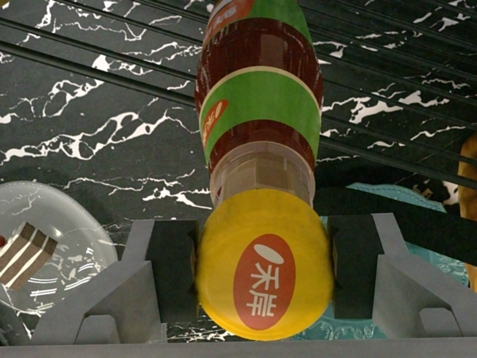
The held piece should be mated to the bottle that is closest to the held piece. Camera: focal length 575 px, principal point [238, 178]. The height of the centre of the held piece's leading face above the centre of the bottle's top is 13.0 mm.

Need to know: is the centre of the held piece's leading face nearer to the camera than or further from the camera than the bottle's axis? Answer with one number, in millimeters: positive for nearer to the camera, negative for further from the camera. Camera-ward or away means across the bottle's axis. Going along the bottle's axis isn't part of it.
2

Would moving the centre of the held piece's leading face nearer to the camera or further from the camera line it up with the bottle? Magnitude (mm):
2 mm further

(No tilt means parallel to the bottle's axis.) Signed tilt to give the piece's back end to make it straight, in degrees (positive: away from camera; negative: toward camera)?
+11.9°

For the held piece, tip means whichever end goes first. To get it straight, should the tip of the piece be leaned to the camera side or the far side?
Lean it 11.9° to the camera side.

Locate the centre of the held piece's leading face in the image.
[263, 249]

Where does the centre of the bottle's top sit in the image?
[263, 225]

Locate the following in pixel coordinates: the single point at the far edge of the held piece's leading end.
[265, 306]

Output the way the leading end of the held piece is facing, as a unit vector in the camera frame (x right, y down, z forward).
[0.03, -0.31, 0.95]

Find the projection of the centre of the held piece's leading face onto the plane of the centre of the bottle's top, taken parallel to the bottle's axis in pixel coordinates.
[262, 218]

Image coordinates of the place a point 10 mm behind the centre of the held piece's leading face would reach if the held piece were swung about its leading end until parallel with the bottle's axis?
[264, 276]
